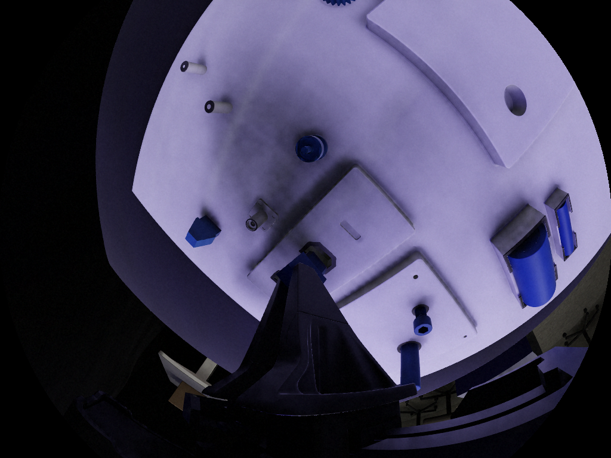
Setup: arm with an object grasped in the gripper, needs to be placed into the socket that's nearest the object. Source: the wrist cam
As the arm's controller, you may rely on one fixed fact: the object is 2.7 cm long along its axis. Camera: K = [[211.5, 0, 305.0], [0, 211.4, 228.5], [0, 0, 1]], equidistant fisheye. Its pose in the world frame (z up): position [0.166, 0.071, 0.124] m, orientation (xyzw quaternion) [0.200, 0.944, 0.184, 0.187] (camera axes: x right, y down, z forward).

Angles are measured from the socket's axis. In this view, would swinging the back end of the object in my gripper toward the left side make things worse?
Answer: Yes
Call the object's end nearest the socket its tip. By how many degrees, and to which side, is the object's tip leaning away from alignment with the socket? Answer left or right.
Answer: 12 degrees, right
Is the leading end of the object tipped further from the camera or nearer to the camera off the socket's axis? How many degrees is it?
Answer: 1° further
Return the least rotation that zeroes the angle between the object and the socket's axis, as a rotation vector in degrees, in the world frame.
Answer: [-10, -8, 0]
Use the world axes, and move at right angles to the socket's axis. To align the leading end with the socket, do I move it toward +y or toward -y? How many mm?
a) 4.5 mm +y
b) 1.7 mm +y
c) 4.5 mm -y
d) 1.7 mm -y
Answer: d
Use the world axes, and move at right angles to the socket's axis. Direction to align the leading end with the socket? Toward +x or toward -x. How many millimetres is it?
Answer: 2.5 mm -x
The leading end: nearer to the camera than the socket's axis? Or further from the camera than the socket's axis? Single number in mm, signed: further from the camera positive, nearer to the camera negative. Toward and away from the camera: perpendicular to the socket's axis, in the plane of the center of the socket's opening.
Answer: 3.0
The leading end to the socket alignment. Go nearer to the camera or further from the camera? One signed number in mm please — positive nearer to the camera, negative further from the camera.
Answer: 3.0
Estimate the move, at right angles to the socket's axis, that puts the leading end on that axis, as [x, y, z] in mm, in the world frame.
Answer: [-2.5, -1.7, 0.0]
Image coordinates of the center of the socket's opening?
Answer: [319, 256]
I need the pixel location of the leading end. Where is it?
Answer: [316, 262]
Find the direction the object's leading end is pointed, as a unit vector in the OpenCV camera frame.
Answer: [0.47, -0.31, 0.83]
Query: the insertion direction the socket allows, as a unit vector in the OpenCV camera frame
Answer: [0.28, -0.42, 0.86]
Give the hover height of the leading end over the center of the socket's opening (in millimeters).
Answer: 2.9
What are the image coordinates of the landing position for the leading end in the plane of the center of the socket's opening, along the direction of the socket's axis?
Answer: [317, 259]
